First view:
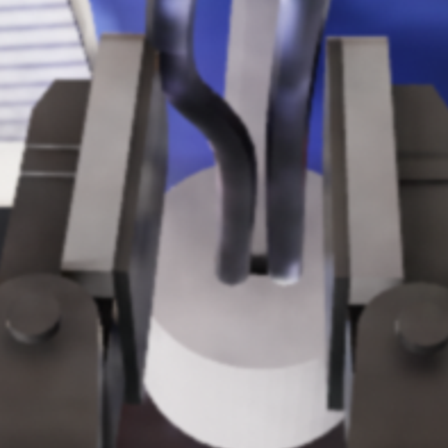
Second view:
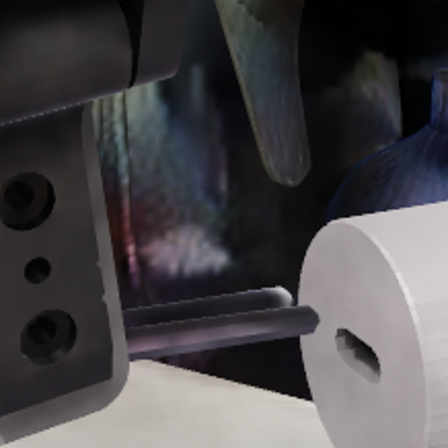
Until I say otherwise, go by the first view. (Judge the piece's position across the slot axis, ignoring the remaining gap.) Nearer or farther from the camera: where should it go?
farther
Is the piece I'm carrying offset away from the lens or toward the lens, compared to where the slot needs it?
It's offset toward the lens.
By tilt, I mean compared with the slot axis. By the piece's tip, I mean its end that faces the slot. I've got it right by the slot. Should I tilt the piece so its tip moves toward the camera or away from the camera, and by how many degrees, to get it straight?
Tip toward the camera, 2°
